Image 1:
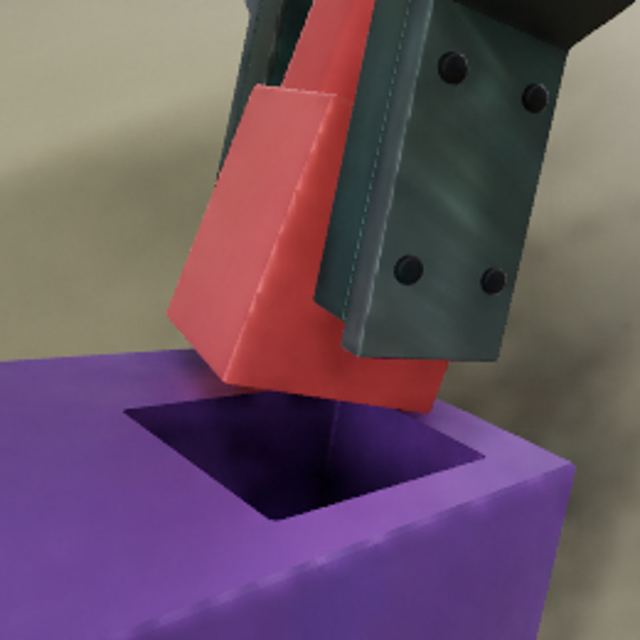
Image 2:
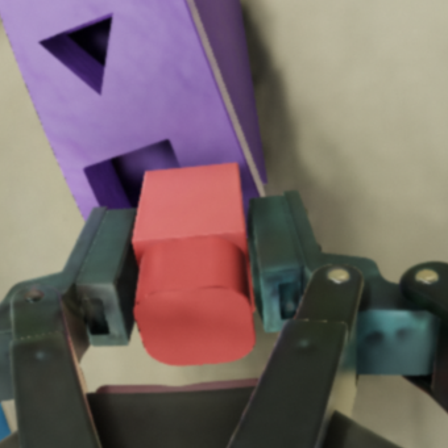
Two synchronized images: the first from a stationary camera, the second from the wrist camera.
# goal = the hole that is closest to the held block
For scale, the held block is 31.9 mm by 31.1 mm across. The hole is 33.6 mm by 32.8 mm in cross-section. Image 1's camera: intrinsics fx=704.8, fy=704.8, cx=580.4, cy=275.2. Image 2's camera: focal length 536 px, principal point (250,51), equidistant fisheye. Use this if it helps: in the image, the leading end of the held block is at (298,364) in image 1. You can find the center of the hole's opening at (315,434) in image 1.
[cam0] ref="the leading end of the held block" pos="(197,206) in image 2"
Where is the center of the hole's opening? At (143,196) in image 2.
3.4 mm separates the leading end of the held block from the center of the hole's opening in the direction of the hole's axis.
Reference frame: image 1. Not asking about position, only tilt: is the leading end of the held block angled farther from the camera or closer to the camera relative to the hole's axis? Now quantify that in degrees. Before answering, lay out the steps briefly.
If it were straight, the held block would be seen about 72° from end-on
It's seen about 77° from end-on
Its back end leans 77 - 72 = 5° farther from the camera, so its leading end points closer to the camera
=> closer, 5°
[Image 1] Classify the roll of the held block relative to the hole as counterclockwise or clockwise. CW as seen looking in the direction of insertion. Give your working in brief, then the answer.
Across its leading end, its midline runs from (190,344) to (386,380)
Matched to the hole, that would run from (201,354) to (373,372)
So it's rolled about 14° clockwise
=> clockwise
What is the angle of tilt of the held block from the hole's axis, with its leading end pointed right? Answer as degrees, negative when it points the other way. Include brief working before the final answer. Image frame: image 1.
Leading end at (298,364)
10 mm back along its center line: (320,304)
If it were straight, that would be at (309,302)
The difference has a component of 11.9 px right
At about 6.88 px/mm, that's 11.9 / 6.88 = 1.7 mm
Its back end leans asin(1.7 / 10) = 10° that way, so its leading end points left
=> -10
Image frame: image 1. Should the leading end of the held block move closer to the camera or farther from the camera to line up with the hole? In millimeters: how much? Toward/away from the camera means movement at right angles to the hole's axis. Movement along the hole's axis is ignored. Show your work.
Image 1: leading end at (298,364), hole at (315,434)
Image 2: leading end at (197,206), hole at (143,196)
Let g be the gap along the axis, d the offset away from image 1's camera, and s the offset to the right in image 1
s ≈ -4.0 mm
In image 1 it looks 10.3 mm out along the axis: 0.92 g + 0.38 d + 0.01 s = 10.3
In image 2 it looks 18.5 mm across the axis (right is positive): 1.0 d + 0.05 s = 18.5
Solving: g = 3.5 mm, d = 18.7 mm
=> closer, 18.7 mm
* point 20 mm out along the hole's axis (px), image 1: (341,289)
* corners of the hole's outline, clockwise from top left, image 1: (119,410), (340,381), (488,457), (273,522)
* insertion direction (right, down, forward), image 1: [-0.22, 0.97, 0.12]
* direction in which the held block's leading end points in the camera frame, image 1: [-0.35, 0.94, -0.01]
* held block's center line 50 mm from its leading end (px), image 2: (196,307)
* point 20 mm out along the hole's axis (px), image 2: (135,219)
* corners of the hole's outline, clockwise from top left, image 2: (82,168), (168,138), (204,223), (120,249)
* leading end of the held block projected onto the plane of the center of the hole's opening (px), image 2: (197,202)
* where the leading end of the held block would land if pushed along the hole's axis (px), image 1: (294,385)
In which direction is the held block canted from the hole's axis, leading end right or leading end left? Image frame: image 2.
left
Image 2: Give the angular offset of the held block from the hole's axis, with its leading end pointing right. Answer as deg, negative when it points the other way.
-4
